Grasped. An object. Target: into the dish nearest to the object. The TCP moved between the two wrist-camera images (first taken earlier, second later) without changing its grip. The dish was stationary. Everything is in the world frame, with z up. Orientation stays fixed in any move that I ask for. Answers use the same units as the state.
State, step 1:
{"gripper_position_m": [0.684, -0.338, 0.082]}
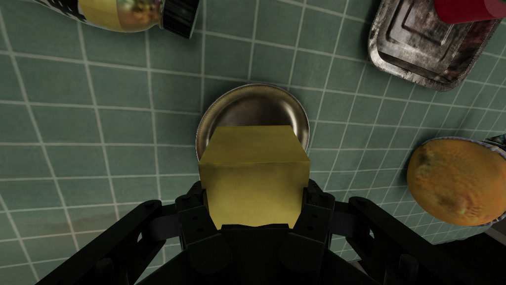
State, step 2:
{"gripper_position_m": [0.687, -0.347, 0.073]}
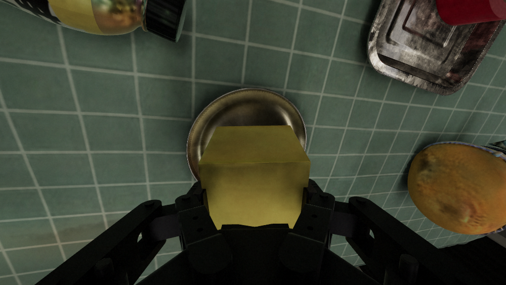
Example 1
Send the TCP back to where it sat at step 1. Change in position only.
[-0.003, 0.009, 0.009]
